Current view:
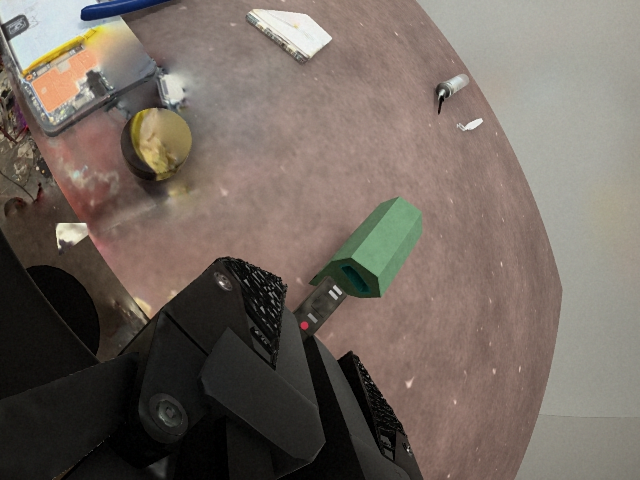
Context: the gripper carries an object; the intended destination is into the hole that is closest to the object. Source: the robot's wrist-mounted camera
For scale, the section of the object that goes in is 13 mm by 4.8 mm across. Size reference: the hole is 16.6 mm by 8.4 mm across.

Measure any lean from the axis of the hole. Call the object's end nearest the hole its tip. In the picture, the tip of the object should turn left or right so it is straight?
left
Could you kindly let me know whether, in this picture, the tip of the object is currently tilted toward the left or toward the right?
The tip is tilted toward the right.
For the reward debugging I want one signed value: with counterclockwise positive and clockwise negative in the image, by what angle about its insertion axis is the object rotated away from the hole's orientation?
8.8°
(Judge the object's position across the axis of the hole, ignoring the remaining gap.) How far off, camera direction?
1.9 mm too close to the camera.
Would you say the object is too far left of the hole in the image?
Yes
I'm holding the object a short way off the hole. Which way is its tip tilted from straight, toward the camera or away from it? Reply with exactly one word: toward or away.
toward
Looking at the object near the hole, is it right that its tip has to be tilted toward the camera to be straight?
No
